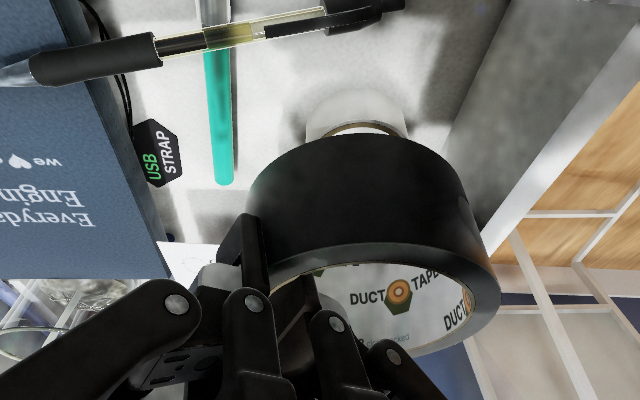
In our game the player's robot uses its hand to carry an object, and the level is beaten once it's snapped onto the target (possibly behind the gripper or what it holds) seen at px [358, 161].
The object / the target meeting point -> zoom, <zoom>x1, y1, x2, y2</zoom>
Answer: <zoom>200, 30, 560, 390</zoom>
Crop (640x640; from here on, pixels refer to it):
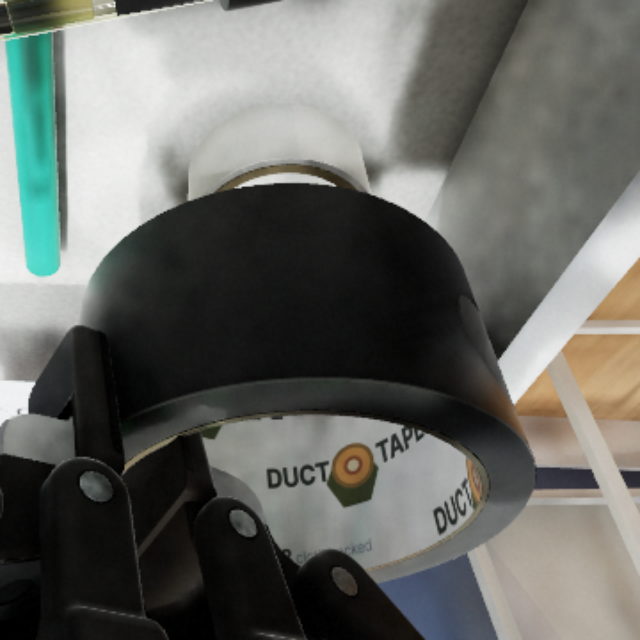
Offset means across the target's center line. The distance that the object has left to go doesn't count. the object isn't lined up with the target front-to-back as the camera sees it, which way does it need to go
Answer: forward, toward the camera
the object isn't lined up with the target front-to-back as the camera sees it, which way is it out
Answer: back, away from the camera
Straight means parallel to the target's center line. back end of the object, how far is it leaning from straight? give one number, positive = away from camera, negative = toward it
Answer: -2°
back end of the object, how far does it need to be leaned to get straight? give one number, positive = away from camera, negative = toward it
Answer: +2°
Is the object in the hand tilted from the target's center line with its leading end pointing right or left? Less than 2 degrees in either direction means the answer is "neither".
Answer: neither
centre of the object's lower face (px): (272, 330)
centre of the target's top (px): (281, 233)
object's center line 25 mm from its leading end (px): (279, 415)
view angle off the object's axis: 52 degrees
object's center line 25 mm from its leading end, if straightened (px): (279, 417)
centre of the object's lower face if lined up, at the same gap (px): (288, 293)
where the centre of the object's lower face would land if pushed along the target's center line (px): (266, 272)
